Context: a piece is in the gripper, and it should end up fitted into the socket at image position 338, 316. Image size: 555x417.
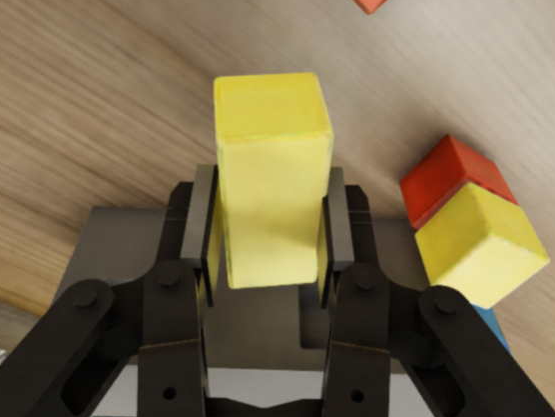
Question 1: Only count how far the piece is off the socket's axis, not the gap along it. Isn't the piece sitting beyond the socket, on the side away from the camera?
Yes
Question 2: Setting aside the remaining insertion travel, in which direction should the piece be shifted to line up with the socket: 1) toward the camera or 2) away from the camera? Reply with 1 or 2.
1
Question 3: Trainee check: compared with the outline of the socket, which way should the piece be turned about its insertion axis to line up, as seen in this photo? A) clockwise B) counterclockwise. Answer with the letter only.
A
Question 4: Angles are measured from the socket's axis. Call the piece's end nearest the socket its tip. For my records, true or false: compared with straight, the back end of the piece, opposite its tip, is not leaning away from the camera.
True
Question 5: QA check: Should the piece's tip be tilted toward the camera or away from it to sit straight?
The tip should be tilted 6° toward the camera.
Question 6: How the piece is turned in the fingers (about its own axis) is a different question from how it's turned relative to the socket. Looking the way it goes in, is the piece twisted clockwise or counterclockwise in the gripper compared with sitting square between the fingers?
It's twisted counterclockwise in the gripper.
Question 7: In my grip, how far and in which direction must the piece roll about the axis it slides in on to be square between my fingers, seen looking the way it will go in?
7° clockwise
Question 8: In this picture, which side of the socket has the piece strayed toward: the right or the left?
It has strayed toward the left.
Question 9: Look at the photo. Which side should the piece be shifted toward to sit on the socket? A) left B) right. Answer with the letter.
B
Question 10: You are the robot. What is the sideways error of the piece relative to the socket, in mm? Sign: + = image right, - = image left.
-28.0 mm
